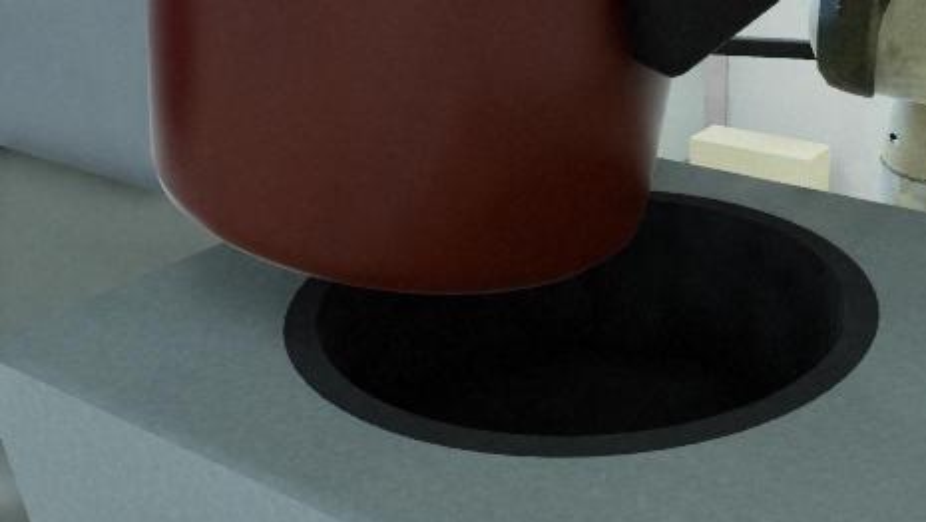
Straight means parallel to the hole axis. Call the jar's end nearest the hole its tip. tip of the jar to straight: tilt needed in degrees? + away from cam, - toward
-3°

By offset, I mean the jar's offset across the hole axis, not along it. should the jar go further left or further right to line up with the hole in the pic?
further right

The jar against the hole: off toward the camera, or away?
away

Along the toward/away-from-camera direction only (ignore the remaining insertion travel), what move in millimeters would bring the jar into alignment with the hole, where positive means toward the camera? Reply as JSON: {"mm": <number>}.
{"mm": 23.4}

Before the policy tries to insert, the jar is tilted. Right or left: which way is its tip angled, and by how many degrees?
Left, 11 degrees

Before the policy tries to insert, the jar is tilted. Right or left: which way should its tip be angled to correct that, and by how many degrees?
Right, 11 degrees
